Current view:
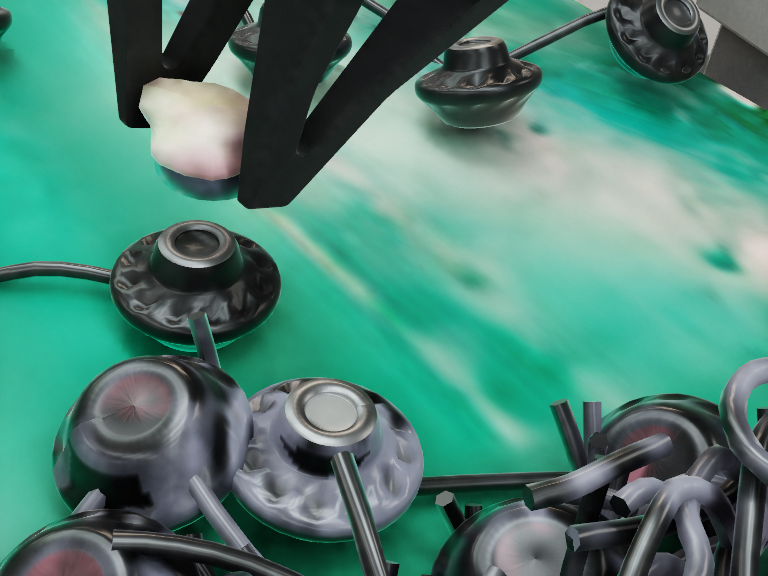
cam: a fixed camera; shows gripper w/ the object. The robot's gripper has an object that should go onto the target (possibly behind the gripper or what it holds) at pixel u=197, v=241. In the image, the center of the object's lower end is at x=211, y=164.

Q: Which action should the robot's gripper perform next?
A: Tilt the object's tail end 5° farther from the camera, pivoting on its bottom. Shift the object 2.9 mm left and 2.8 mm closer to the camera. Then push it straight on.
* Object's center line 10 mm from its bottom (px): x=212, y=128
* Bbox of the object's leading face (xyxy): [154, 130, 267, 201]
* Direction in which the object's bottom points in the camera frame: [-0.13, 0.70, 0.70]
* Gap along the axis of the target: 19.8 mm
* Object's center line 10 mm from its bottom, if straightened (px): x=212, y=126
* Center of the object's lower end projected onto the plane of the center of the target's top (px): x=210, y=234
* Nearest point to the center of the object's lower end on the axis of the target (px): x=197, y=170
